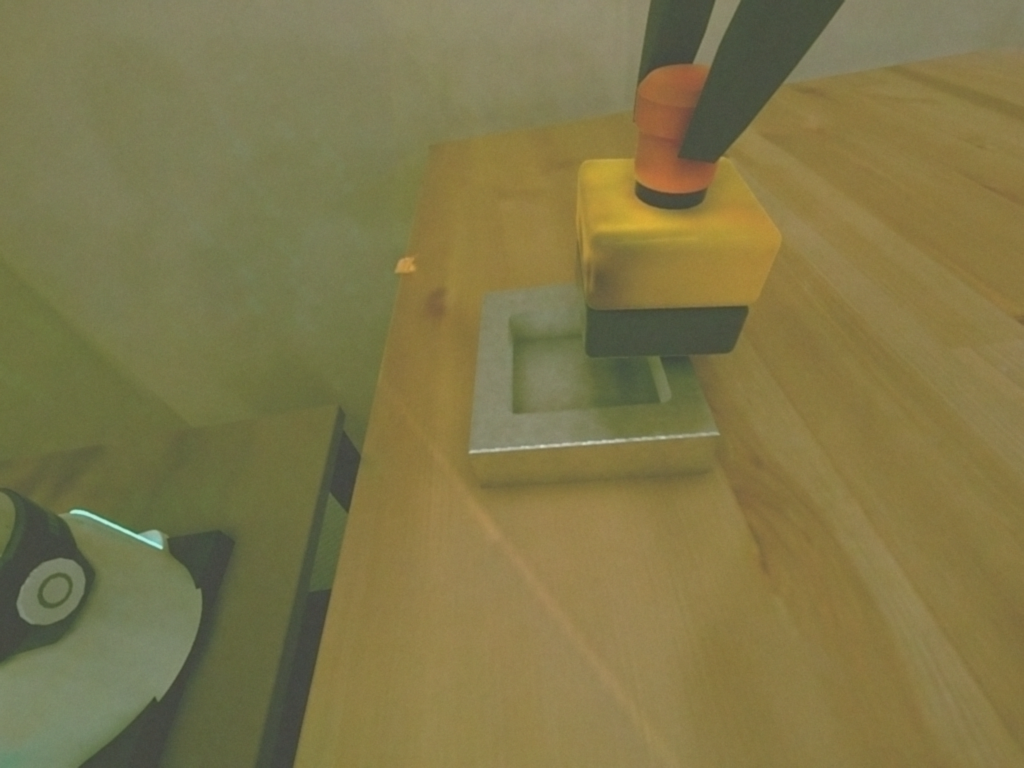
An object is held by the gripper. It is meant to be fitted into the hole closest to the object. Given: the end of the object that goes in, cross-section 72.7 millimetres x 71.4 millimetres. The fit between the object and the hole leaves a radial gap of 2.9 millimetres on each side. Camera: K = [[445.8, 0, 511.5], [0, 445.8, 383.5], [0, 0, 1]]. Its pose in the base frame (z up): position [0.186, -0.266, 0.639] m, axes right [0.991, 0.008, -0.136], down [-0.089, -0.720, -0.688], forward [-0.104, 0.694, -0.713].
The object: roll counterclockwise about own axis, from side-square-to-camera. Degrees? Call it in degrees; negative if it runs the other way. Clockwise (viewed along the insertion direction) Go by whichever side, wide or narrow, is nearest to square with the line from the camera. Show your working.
Across its bottom, its midline runs from (580, 315) to (713, 309)
Square to the camera, that would run from (581, 303) to (716, 321)
So it's rolled about 16° counterclockwise
So: 16

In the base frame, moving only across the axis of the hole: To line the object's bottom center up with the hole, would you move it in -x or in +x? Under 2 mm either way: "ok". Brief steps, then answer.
Move right ≈ -33.4 mm, along [0.99, -0.17, 0.00]
Move away from the camera ≈ -25.5 mm, along [0.17, 0.99, 0.00]
x: -33.4 × 0.99 + -25.5 × 0.17 = -37.4 mm
So: -x

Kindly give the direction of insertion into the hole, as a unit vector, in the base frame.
[0.00, 0.00, -1.00]

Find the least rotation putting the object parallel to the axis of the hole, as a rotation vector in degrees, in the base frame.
[-2, -3, 0]

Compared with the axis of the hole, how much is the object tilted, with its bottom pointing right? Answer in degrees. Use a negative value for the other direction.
-4

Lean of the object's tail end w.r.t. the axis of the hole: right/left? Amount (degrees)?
Right, 4°

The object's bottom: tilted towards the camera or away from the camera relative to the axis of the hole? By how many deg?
Away, 1°

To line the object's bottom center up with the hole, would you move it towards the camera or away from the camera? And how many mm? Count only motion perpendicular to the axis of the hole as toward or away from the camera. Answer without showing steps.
Towards, 25.5 mm

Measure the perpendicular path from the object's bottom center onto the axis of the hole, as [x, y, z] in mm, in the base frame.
[-37.2, -19.5, 0.0]

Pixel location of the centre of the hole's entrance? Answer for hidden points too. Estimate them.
(580, 352)

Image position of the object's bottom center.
(646, 312)

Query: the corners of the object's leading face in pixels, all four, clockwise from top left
(575, 277), (696, 271), (734, 355), (586, 361)

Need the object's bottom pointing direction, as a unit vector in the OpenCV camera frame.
[0.08, 0.67, 0.74]

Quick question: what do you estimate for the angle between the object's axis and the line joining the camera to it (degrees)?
52°

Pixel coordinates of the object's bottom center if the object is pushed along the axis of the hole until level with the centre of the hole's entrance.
(645, 321)

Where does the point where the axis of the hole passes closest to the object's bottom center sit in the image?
(579, 342)
